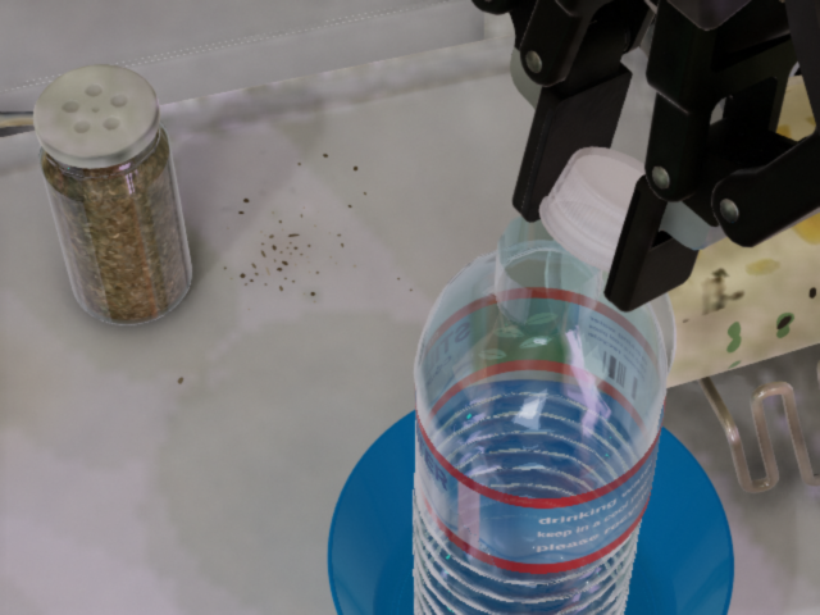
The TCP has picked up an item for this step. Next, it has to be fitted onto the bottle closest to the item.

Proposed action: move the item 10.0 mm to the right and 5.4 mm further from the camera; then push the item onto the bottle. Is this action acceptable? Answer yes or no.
No. That move goes the wrong way. Tilt the item's tail end 23° to the left and 23° nearer to the camera, pivoting on its lower end. Shift the item 10.0 mm to the left and 5.4 mm further from the camera. Then guide it straight on.
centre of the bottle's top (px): [550, 249]
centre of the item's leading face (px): [596, 234]
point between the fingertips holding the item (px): [597, 245]
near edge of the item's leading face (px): [604, 271]
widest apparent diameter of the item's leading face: 129 px
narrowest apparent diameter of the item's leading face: 58 px
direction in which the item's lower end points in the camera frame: [-0.40, 0.75, 0.52]
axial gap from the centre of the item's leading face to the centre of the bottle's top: 14.1 mm
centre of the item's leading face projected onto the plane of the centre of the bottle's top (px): [593, 272]
